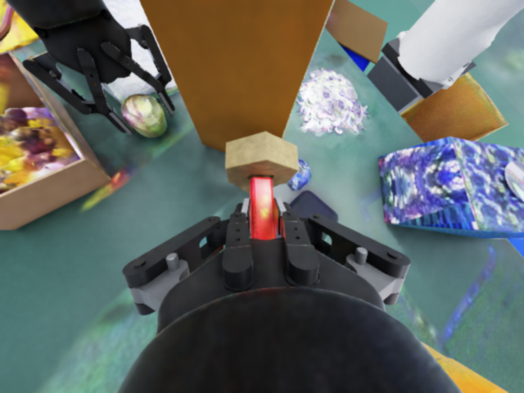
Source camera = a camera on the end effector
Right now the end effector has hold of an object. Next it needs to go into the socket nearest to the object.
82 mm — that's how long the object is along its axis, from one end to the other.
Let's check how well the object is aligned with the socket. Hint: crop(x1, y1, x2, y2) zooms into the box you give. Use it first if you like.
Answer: crop(200, 140, 310, 250)
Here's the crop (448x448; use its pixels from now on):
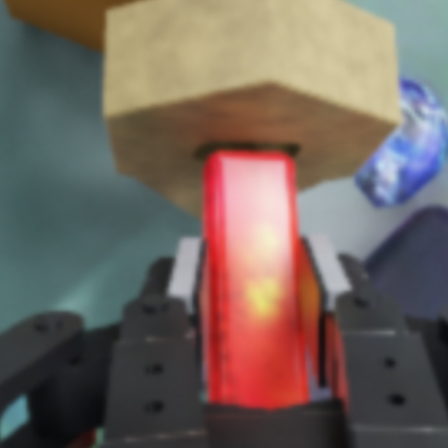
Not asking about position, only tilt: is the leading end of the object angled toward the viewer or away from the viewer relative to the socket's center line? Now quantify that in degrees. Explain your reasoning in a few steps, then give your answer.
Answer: If it were straight, the object would be seen about 70° from end-on
It's seen about 69° from end-on
Its tail end leans 70 - 69 = 1° toward the viewer, so its leading end points away from the viewer
Final answer: 1° away
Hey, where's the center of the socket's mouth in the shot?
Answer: (246, 152)
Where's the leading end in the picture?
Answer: (247, 154)
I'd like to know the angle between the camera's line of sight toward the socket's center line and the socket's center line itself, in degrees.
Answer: 70
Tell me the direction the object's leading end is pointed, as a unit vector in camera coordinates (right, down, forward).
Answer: [-0.04, -0.97, 0.25]
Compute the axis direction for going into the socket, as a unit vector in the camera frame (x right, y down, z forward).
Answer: [-0.03, -0.97, 0.23]
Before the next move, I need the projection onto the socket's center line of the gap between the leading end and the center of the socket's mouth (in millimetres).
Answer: 2.5
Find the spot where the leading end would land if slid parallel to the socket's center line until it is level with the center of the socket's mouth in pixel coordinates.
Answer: (247, 146)
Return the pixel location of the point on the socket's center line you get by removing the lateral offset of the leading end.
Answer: (247, 160)
